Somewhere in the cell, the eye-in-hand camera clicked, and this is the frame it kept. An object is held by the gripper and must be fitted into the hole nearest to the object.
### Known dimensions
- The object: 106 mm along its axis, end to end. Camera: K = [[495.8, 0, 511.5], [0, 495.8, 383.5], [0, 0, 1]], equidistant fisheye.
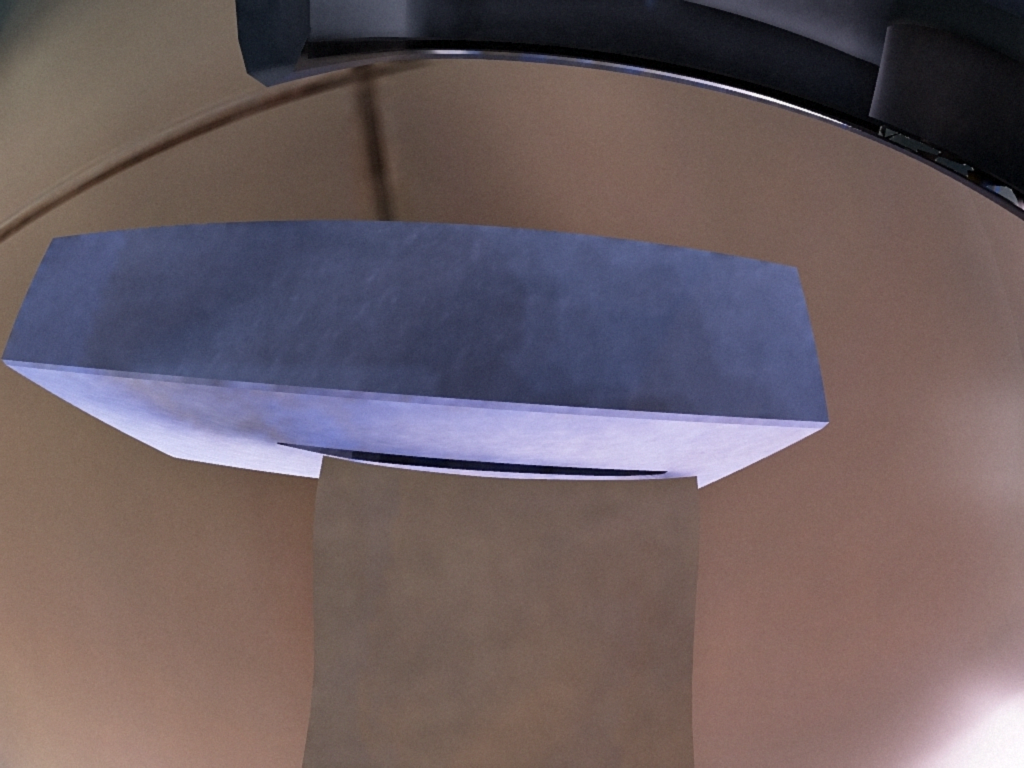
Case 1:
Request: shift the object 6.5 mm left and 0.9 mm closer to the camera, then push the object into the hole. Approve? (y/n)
No. Tilt the object's rear end 8 deg farther from the camera, pivoting on its leading end. Then make that move, and guide it straight in.
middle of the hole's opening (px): (468, 465)
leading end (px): (512, 471)
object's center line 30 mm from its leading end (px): (500, 677)
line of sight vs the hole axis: 78 deg
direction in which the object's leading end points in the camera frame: [0.05, -0.86, 0.50]
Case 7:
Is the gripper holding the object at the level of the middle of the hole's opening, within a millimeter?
yes
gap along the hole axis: 0.2 mm
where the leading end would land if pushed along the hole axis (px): (512, 469)
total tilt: 8 deg
